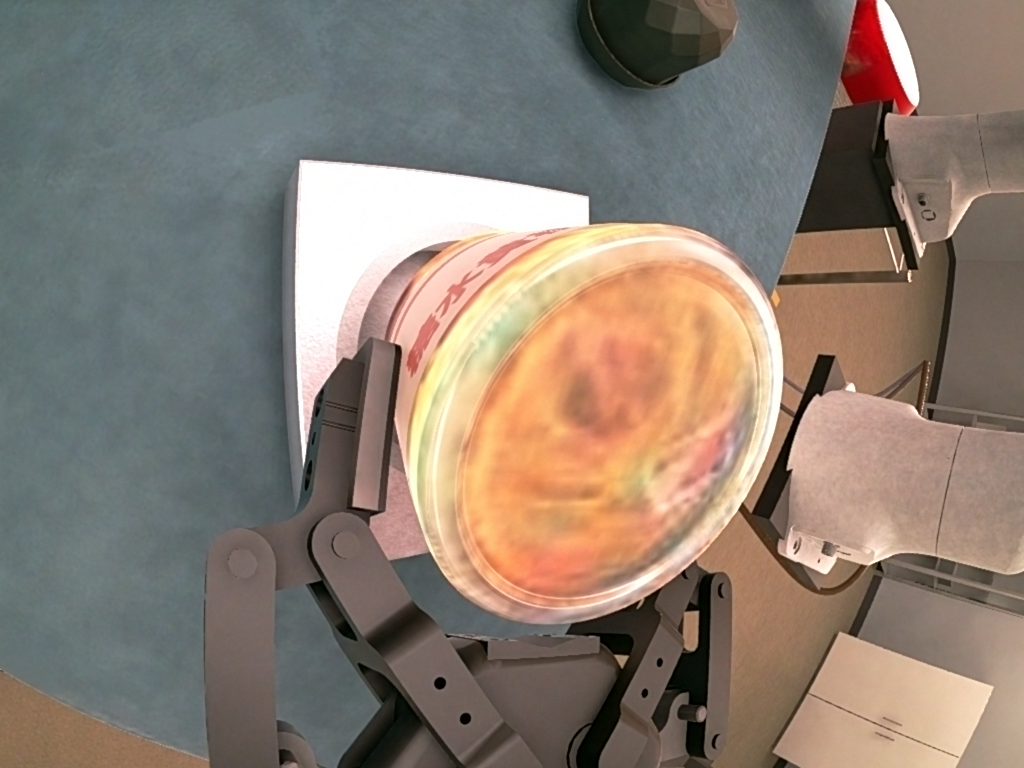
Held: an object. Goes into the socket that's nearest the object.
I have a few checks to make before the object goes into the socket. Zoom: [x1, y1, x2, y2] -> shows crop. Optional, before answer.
[230, 50, 820, 640]
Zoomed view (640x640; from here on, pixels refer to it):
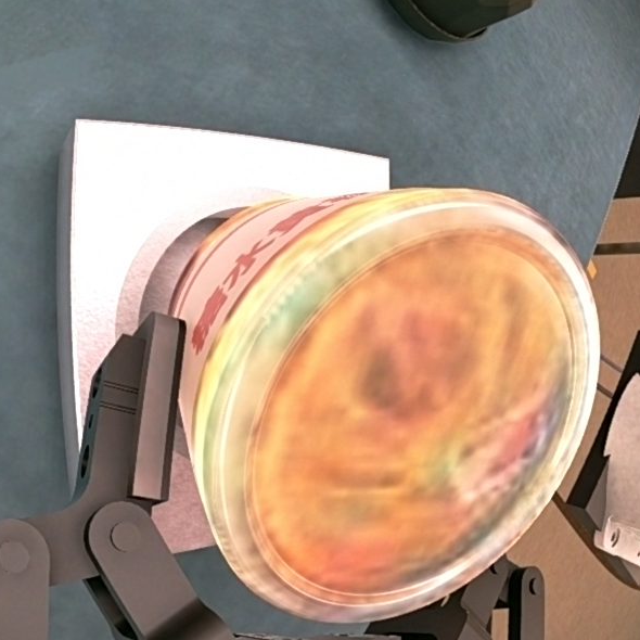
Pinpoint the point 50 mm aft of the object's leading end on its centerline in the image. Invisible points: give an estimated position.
(393, 401)
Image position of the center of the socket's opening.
(258, 330)
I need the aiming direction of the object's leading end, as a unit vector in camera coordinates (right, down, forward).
[-0.41, -0.34, 0.85]
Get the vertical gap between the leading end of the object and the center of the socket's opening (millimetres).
36.8 mm
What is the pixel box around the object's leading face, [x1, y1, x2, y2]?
[164, 196, 406, 447]
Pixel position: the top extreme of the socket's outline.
(271, 208)
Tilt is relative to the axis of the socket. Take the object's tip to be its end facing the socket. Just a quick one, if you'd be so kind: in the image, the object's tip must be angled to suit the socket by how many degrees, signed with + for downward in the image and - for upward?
+14°
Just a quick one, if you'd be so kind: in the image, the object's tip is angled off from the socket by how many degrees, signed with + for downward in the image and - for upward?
-14°
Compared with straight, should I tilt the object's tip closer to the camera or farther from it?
Closer to the camera.
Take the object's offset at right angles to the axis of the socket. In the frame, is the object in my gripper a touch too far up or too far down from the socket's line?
up
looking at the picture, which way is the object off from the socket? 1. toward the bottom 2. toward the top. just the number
2
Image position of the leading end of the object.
(296, 329)
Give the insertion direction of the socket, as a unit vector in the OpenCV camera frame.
[-0.53, -0.10, 0.84]
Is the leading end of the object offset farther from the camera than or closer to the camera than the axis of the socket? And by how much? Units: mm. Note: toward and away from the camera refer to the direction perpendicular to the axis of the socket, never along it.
closer, 7.3 mm
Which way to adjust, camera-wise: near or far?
Far.
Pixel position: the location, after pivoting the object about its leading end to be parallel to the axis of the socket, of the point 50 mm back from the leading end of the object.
(423, 342)
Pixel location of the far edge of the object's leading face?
(402, 344)
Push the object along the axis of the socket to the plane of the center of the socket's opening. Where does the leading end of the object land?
(239, 324)
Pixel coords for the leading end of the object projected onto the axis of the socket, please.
(317, 336)
